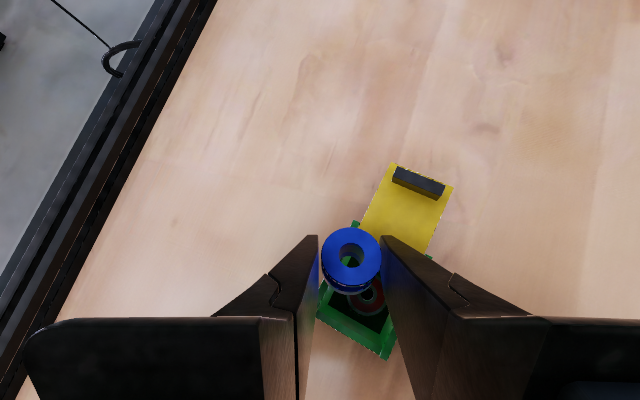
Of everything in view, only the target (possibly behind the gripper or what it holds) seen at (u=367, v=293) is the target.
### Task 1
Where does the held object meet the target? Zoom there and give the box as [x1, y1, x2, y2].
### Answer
[260, 190, 420, 350]
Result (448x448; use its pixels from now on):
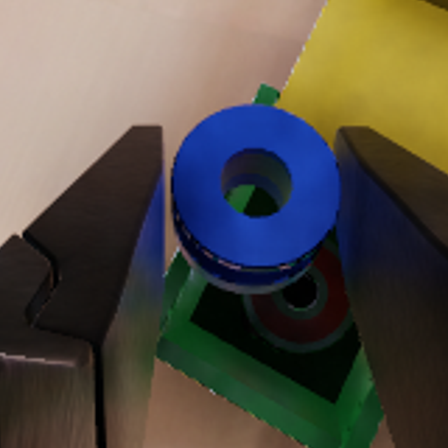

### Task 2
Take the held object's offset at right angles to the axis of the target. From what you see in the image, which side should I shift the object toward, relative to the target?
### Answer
The right

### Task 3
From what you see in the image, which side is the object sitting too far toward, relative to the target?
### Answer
The left

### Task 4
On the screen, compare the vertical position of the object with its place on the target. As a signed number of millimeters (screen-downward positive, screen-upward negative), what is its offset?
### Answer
-10.2 mm

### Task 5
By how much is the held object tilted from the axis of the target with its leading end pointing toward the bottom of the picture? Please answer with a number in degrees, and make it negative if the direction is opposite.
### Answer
13

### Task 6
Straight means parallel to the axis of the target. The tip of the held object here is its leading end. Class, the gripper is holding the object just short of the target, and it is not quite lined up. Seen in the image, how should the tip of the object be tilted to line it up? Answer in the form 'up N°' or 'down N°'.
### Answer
up 13°

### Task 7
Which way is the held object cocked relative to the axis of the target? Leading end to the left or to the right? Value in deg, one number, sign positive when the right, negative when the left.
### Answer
-8

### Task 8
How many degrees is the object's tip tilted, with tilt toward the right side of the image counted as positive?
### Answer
-8°
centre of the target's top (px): (299,290)
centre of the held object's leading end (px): (248,216)
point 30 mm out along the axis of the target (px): (298,298)

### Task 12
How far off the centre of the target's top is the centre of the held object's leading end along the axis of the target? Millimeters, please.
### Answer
Can't tell exactly from nearly end-on: roughly 22 to 38 mm. A look from the side would settle it.
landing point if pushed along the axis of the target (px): (259,225)
